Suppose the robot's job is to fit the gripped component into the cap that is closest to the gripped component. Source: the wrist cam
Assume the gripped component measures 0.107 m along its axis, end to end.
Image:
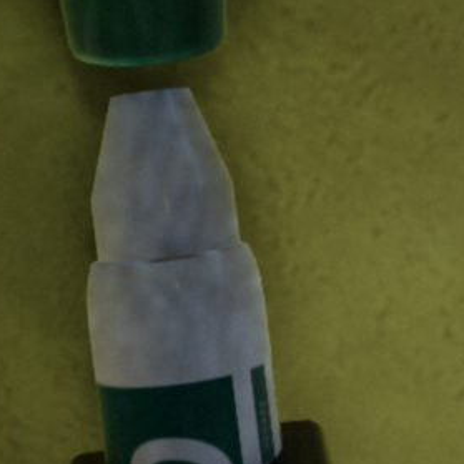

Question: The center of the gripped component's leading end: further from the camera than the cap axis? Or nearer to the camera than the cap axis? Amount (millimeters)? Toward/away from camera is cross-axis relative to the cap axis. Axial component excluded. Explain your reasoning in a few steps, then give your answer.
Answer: Leading end at (149, 92), cap at (148, 44)
Gap along the axis ≈ 4.2 mm
Pushed straight in, it lands at (145, 52)
Its miss has a component of 7.7 px nearer to the camera
Scale that way ≈ 2.58 px/mm
Offset = 7.7 / 2.58 = 3.0 mm
=> nearer, 3.0 mm
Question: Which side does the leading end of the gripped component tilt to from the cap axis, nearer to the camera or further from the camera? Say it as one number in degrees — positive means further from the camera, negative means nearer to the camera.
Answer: 20
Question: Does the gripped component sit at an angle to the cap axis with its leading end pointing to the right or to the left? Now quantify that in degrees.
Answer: left, 1°
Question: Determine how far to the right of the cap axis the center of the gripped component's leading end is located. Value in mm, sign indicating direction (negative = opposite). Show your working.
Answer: Leading end at (149, 92), cap at (148, 44)
Gap along the axis ≈ 4.2 mm
Pushed straight in, it lands at (145, 52)
Its miss has a component of 3.4 px to the left
Scale that way ≈ 9.88 px/mm
Offset = 3.4 / 9.88 = 0.3 mm
=> -0.3
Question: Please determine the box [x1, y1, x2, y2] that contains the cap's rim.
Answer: [77, 25, 219, 65]
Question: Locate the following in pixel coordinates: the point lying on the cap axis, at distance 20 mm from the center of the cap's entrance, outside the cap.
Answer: (166, 223)
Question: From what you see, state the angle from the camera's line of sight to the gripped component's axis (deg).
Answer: 88°
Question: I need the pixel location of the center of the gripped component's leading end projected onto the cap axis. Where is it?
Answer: (152, 83)
